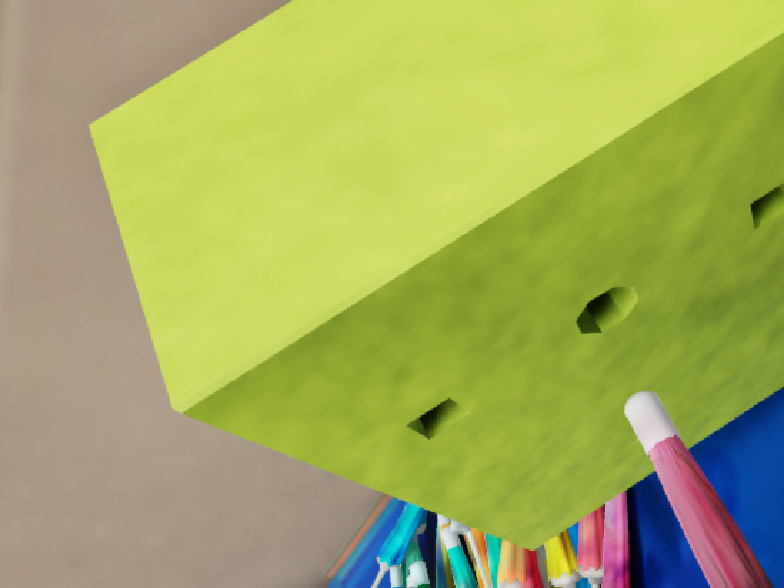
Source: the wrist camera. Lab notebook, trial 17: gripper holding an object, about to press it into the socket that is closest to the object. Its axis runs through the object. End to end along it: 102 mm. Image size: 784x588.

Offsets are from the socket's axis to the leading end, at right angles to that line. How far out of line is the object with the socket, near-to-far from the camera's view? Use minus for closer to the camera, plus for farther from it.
+7.0 mm

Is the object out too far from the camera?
Yes

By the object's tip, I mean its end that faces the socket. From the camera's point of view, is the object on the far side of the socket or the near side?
The far side

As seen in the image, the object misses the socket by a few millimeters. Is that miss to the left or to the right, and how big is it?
To the left, 3.0 mm

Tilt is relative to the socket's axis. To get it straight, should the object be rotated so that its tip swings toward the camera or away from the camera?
Toward the camera

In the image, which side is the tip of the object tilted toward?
Right

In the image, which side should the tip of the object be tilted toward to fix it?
Left
